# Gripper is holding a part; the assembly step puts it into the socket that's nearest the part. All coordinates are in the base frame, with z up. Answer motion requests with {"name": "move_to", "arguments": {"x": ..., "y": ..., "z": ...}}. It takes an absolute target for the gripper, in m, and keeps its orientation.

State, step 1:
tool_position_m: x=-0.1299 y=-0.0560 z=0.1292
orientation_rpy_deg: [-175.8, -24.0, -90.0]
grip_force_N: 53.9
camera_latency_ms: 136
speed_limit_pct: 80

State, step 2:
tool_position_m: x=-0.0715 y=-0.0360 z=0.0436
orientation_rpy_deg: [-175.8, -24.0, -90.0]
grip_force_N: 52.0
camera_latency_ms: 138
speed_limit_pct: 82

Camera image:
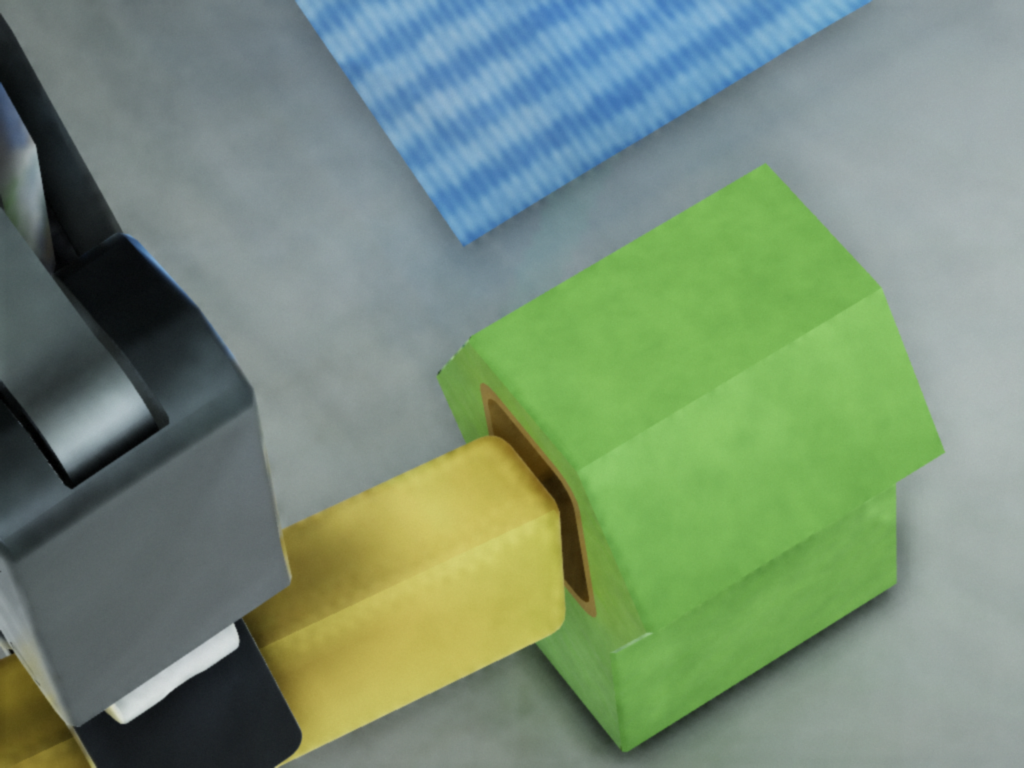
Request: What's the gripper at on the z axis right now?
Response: 0.0436 m
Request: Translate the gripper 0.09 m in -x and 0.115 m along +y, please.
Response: {"name": "move_to", "arguments": {"x": -0.1615, "y": 0.0790, "z": 0.0436}}
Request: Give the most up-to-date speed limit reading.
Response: 82%
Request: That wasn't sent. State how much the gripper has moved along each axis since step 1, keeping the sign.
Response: x=0.0584 y=0.0200 z=-0.0856
